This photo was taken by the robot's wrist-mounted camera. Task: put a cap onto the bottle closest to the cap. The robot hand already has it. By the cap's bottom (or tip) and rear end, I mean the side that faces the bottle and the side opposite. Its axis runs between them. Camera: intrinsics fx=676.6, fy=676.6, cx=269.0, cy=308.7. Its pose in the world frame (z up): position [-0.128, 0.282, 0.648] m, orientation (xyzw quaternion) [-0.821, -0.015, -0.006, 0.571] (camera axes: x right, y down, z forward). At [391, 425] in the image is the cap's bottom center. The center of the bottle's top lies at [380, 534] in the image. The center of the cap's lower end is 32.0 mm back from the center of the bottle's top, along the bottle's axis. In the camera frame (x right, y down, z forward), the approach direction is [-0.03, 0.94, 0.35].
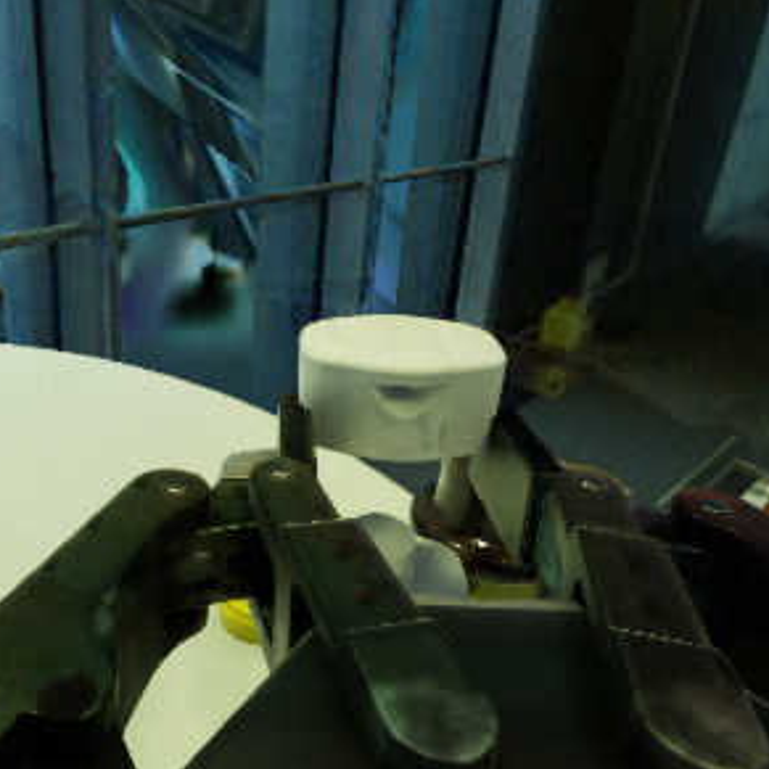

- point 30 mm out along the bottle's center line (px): [391, 433]
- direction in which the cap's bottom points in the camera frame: [-0.02, 0.92, 0.38]
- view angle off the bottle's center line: 52.0 deg
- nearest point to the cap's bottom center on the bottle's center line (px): [391, 426]
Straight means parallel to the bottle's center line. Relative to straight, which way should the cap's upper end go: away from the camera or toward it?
Its upper end should go away from the camera.
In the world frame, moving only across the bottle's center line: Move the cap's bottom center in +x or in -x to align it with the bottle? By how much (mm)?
-x, 0.1 mm
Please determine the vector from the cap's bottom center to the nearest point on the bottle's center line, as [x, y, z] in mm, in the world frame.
[-0.1, -0.5, 0.0]
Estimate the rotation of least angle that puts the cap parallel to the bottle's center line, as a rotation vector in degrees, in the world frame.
[-2, 0, 0]
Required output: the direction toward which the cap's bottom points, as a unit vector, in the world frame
[0.00, 0.04, -1.00]
